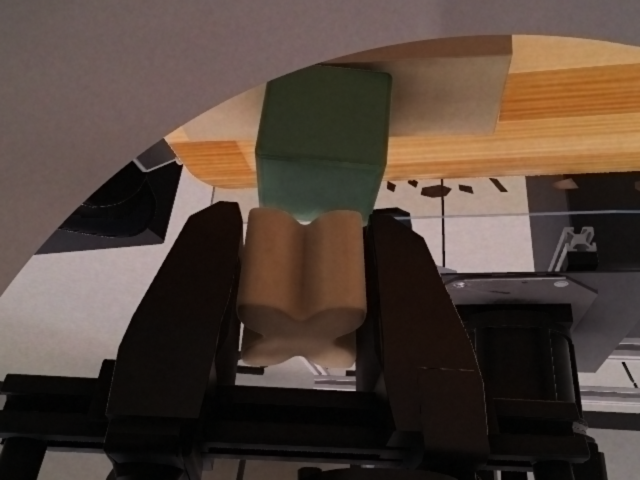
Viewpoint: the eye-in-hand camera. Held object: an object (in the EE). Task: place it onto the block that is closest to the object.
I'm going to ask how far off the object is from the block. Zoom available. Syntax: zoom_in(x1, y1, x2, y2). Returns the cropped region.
zoom_in(120, 40, 420, 340)
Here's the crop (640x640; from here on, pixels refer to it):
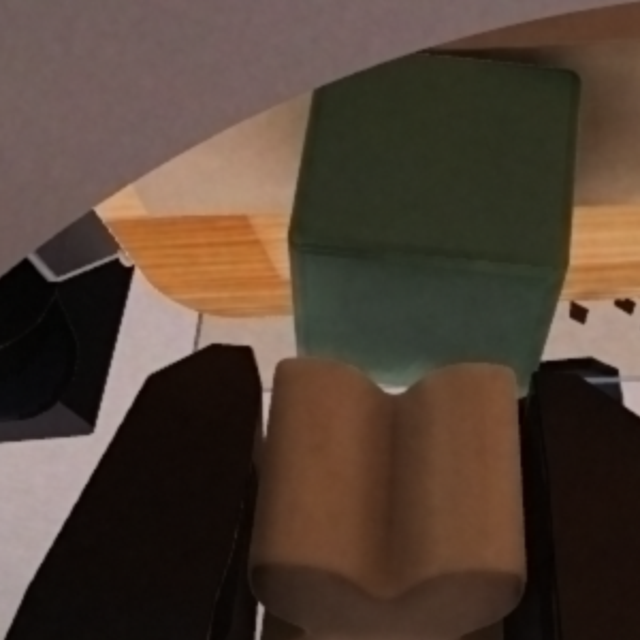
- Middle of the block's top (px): [418, 332]
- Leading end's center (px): [392, 434]
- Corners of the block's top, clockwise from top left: [285, 242], [567, 274], [526, 406], [296, 381]
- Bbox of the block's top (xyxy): [285, 242, 567, 406]
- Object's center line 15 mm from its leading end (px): [387, 550]
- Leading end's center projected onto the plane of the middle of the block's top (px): [404, 330]
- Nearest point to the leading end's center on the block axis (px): [406, 437]
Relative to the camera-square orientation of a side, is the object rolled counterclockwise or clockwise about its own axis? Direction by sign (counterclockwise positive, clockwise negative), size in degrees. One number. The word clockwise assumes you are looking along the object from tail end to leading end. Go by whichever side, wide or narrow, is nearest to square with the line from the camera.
-1
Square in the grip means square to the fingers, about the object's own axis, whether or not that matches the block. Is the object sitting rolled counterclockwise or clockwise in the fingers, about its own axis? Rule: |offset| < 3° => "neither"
neither
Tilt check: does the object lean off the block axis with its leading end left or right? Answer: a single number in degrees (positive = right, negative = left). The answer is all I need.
-3
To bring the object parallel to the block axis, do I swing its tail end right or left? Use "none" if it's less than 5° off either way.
none
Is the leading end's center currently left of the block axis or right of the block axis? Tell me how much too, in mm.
1.6 mm left
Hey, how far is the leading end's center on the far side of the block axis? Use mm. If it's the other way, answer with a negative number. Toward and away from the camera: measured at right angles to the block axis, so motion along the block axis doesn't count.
-0.2
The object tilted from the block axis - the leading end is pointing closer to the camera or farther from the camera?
Farther
